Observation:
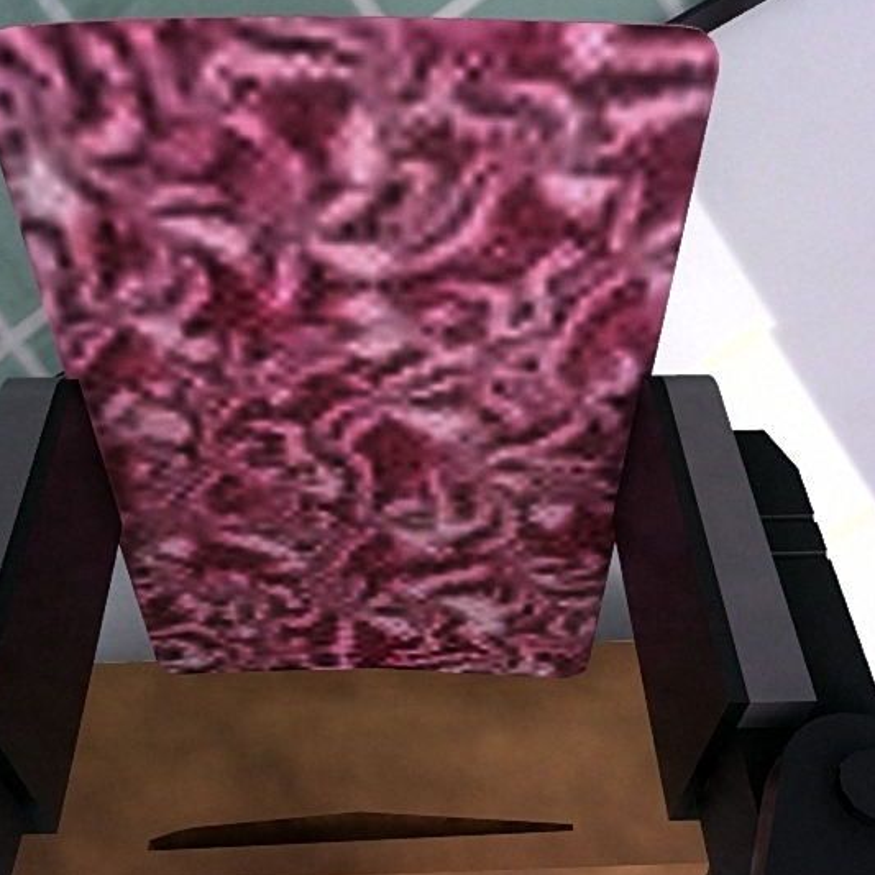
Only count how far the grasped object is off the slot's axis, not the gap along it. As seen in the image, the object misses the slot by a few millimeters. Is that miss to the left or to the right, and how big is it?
To the right, 5.9 mm

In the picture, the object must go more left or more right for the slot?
More left

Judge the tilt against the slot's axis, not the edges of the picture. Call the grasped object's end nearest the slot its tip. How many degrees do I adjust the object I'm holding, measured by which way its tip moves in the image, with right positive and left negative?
4°

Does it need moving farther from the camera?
No.
